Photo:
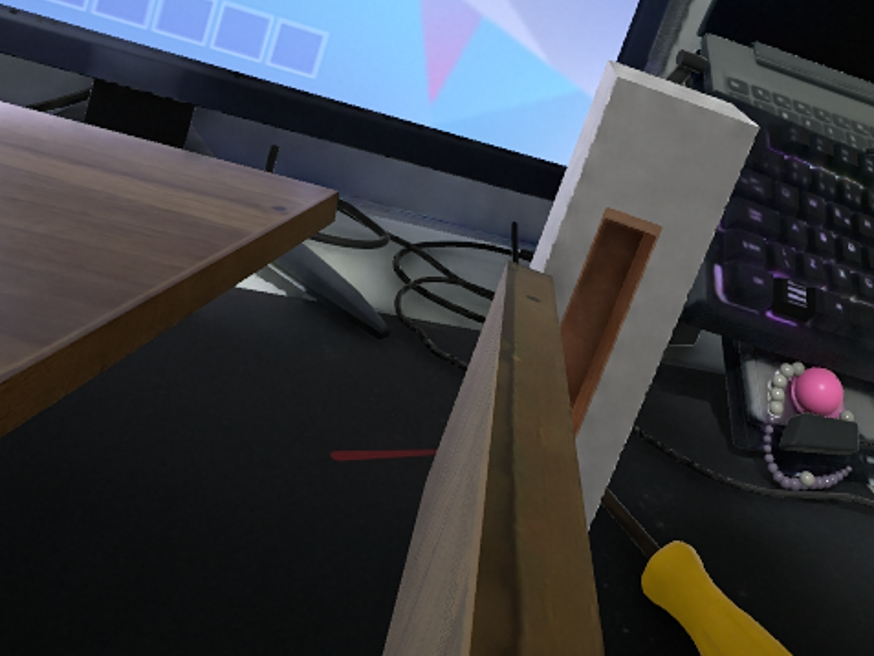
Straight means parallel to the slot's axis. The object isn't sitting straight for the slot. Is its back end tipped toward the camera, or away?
Toward

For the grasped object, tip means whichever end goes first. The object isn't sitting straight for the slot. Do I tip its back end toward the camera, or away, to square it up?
Away

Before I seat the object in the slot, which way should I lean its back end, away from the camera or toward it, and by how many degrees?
Away from the camera, by 8 degrees.

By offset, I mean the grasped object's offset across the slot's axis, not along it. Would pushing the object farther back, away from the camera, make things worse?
Yes

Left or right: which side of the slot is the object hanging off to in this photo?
left

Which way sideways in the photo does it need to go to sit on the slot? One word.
right

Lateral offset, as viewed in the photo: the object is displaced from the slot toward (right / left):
Left

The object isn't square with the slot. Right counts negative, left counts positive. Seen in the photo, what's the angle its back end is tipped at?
-2°

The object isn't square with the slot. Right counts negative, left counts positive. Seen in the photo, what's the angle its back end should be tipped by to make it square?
2°
